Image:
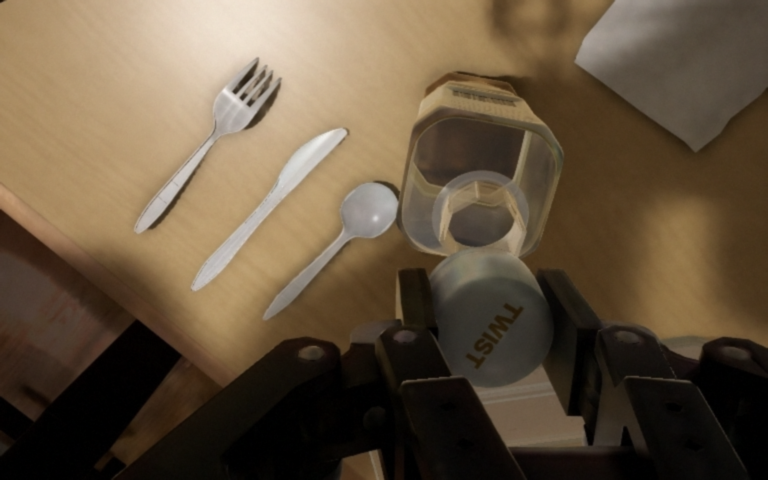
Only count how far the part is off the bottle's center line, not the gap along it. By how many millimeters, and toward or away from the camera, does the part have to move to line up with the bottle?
8 mm toward the camera.

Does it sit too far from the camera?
Yes.

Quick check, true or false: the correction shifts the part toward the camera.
True

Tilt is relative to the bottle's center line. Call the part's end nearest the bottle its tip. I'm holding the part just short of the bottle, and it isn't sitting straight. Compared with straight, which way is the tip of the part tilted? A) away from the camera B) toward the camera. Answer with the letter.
A

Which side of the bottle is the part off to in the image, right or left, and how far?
Left, 3 mm

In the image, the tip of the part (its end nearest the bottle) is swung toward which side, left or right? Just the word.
left
